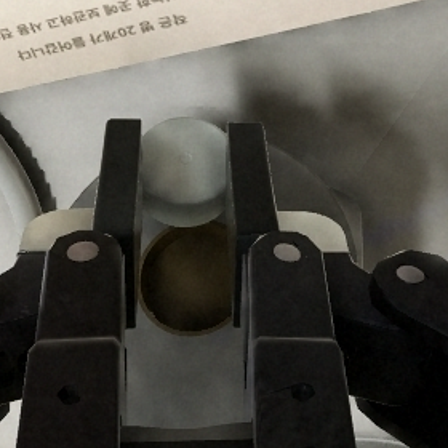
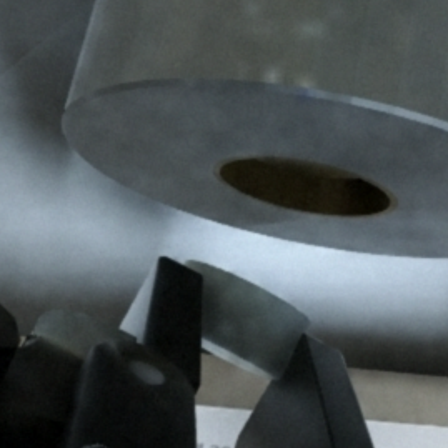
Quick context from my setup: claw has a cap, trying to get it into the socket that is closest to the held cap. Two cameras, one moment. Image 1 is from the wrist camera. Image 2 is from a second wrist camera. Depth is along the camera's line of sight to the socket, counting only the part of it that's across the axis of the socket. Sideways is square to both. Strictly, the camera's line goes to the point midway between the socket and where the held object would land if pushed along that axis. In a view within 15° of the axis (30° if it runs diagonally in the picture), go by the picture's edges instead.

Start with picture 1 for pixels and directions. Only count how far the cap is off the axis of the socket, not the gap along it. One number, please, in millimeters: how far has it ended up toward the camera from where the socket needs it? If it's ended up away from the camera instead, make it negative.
-14.0 mm
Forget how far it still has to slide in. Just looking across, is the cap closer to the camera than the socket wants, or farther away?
farther away
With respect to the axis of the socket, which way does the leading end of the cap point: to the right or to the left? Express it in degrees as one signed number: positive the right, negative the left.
-14
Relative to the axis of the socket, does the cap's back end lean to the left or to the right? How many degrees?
right, 14°
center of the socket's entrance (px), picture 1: (194, 275)
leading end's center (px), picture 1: (184, 181)
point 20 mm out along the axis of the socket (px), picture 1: (173, 243)
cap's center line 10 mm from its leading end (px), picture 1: (185, 158)
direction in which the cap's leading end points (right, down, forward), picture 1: [-0.07, 0.58, 0.81]
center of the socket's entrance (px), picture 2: (303, 189)
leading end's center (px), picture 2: (247, 292)
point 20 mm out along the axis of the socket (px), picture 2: (277, 327)
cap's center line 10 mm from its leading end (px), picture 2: (219, 351)
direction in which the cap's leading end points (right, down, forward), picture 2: [0.45, -0.85, 0.28]
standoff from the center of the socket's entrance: 13.8 mm
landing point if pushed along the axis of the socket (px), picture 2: (264, 208)
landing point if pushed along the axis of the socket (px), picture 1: (197, 206)
